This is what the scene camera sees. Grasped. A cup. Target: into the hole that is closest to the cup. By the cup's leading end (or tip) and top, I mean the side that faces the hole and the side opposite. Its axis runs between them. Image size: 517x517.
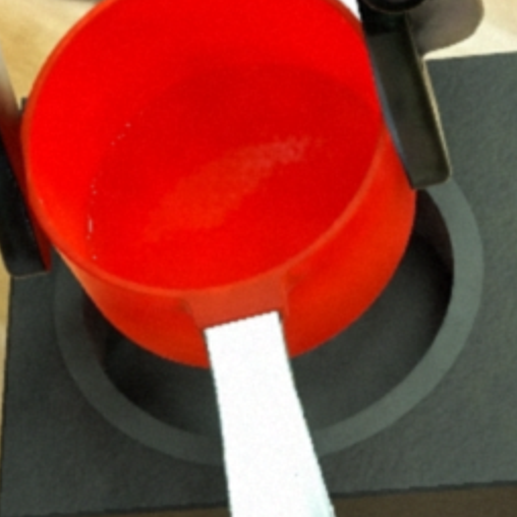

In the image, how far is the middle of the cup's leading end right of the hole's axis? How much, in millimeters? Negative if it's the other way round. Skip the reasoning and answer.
-0.5
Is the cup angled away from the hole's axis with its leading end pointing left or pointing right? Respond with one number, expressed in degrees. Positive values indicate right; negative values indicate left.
+5
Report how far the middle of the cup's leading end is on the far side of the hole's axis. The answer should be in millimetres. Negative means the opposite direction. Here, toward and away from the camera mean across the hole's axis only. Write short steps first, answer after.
Leading end at [245, 213], hole at [266, 280]
Gap along the axis ≈ 11.0 mm
Pushed straight in, it lands at [255, 249]
Its miss has a component of 32.4 px away from the camera
Scale that way ≈ 4.64 px/mm
Offset = 32.4 / 4.64 = 7.0 mm
=> +7.0
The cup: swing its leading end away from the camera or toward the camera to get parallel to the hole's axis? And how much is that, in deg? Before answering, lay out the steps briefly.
Leading end at [245, 213]
30 mm back along its center line: [206, 132]
If it were straight, that would be at [216, 107]
The difference has a component of 20.1 px toward the camera
At about 4.78 px/mm, that's 20.1 / 4.78 = 4.2 mm
Its top leans asin(4.2 / 30) = 8° that way, so its leading end points away from the camera
=> toward, 8°
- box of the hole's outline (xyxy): [82, 130, 454, 440]
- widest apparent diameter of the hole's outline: 376 px
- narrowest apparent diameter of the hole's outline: 305 px
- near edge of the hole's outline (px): [308, 433]
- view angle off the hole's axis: 36°
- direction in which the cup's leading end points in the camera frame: [0.22, 0.40, 0.89]
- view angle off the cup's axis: 29°
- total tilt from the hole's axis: 10°
